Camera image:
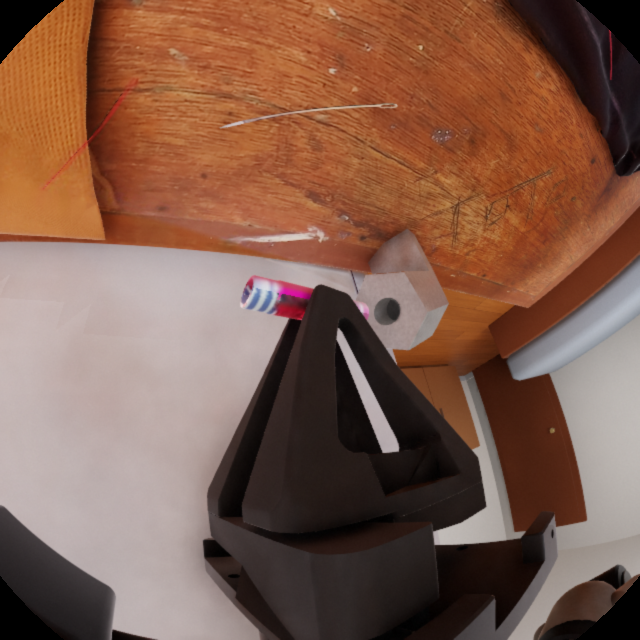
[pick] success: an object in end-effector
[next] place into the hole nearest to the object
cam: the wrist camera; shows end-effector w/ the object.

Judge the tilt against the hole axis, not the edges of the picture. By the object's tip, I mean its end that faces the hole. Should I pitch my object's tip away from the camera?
Yes.
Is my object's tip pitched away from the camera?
No.
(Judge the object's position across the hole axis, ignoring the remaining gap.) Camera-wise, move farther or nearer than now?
Farther
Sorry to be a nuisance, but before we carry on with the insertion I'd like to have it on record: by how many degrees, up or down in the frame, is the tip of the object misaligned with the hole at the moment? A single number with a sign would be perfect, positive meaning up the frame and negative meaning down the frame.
-20.3°
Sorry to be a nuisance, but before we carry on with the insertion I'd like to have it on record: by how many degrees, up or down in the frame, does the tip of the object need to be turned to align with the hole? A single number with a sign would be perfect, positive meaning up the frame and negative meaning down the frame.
+20.3°
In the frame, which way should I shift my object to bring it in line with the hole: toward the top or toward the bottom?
bottom
